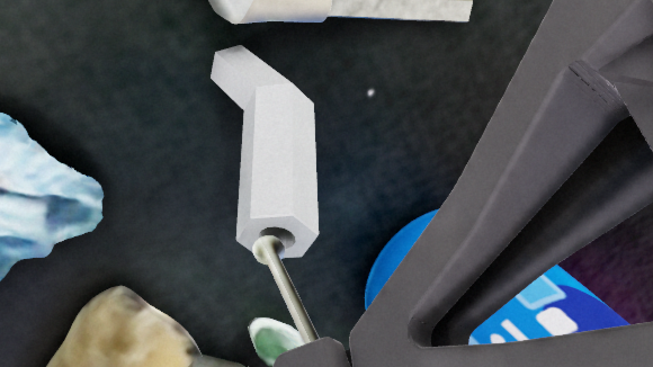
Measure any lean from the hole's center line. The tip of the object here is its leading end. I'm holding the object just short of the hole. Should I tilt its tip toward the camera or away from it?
Toward the camera.
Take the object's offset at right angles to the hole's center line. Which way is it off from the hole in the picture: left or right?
Left
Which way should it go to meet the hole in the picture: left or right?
Right
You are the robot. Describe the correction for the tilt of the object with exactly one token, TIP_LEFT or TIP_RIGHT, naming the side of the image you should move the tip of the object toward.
TIP_RIGHT
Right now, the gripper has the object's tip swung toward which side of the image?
Left
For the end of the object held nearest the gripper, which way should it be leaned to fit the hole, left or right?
left
